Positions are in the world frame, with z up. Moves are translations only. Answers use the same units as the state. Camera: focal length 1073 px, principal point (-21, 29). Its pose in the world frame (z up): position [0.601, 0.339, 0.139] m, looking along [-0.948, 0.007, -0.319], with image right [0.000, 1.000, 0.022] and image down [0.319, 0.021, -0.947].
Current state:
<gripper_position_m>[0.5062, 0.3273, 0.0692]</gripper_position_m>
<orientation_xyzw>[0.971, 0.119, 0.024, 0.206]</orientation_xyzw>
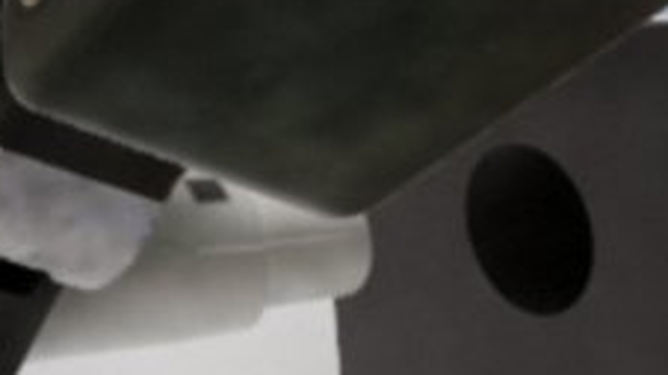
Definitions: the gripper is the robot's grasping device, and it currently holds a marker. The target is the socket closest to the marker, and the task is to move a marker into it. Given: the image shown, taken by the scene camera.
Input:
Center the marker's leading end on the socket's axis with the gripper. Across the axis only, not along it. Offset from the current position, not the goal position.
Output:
[0.0004, 0.0001, -0.0019]
